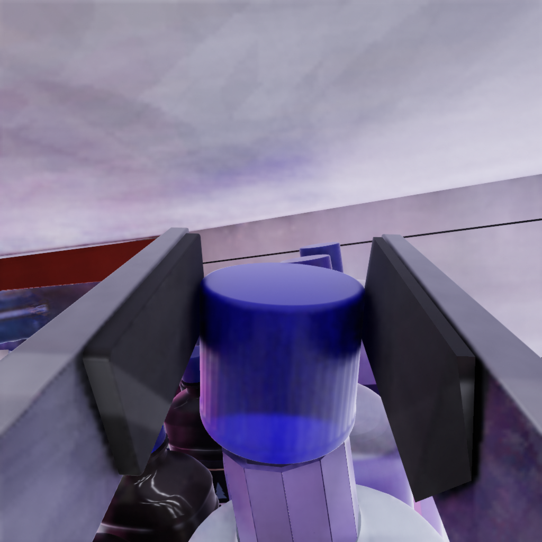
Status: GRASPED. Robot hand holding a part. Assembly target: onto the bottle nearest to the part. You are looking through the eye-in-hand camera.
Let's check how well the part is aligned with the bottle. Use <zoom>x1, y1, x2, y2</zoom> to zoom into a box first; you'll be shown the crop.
<zoom>170, 252, 460, 542</zoom>
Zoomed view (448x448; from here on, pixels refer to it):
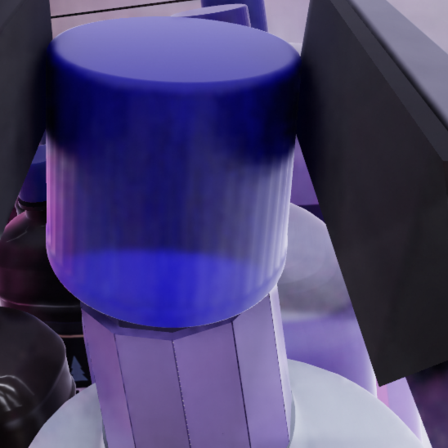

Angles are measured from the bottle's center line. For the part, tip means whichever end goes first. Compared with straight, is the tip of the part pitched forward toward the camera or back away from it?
The tip is pitched back away from the camera.

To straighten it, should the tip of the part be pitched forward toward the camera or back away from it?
The tip should be pitched forward toward the camera.

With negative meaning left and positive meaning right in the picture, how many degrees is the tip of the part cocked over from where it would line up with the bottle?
-10°

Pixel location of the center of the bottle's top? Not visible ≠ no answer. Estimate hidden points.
(173,264)

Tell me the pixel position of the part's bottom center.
(165,231)

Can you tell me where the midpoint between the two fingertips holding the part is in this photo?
(173,42)

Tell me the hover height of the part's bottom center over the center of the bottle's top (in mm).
6.2 mm

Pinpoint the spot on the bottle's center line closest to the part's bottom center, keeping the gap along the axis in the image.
(167,230)

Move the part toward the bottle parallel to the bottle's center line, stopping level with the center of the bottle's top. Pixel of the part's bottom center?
(171,264)
